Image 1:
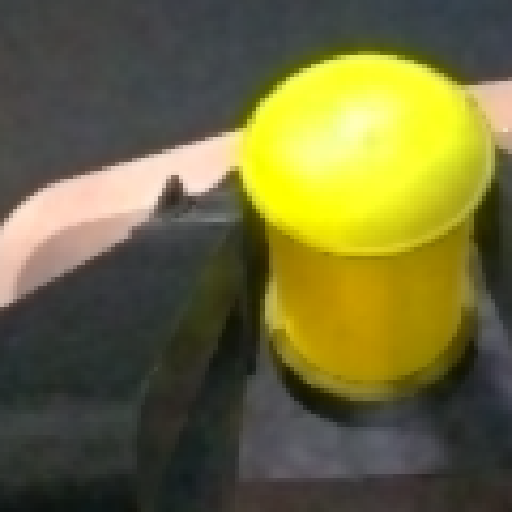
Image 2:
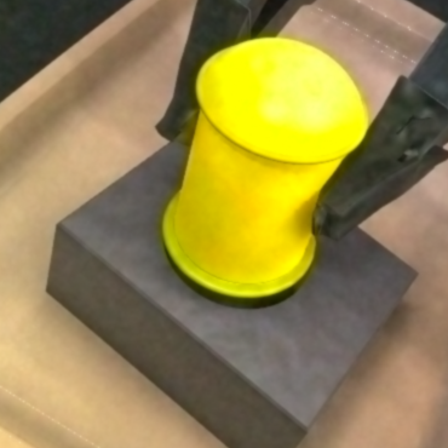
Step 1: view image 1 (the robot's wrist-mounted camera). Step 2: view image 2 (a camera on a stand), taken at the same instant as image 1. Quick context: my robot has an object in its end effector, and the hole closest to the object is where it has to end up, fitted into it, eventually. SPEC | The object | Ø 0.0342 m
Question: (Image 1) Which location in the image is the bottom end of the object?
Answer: [370, 305]
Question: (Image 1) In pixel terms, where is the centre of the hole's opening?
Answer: [373, 330]
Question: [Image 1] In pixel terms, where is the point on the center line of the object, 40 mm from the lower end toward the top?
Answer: [366, 154]
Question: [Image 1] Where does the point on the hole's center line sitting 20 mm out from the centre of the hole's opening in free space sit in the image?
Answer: [361, 264]
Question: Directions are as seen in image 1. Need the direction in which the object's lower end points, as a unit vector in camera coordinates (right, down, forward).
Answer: [0.05, 0.57, 0.82]
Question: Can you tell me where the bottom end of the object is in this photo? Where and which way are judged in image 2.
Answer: [240, 233]
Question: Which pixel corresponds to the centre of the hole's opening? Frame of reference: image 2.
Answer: [240, 240]
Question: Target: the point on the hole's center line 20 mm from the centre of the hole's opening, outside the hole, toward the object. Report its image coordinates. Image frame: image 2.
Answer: [264, 186]
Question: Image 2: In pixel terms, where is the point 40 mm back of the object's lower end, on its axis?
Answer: [283, 101]
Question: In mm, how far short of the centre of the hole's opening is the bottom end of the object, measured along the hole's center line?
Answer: 4.5 mm
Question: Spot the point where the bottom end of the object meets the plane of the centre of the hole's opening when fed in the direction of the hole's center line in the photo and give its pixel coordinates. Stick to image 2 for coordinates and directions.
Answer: [235, 245]
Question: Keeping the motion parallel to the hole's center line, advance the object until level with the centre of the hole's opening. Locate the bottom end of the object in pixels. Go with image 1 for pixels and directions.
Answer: [373, 319]
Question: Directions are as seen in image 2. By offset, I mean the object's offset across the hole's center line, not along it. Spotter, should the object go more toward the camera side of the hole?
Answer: No
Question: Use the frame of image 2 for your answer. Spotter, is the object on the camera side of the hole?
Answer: Yes
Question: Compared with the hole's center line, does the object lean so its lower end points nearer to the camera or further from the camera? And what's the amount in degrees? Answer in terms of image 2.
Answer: Nearer, 3°
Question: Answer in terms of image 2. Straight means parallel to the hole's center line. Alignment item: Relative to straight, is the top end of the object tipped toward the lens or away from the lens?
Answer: The top end is tipped 3° away from the lens.
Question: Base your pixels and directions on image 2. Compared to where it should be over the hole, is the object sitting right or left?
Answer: left
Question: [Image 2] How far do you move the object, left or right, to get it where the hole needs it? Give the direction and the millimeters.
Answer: 0.6 mm right
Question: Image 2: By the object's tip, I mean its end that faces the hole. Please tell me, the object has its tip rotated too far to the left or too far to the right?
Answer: Too far to the right.
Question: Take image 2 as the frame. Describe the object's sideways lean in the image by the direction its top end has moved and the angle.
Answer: Left, 4°
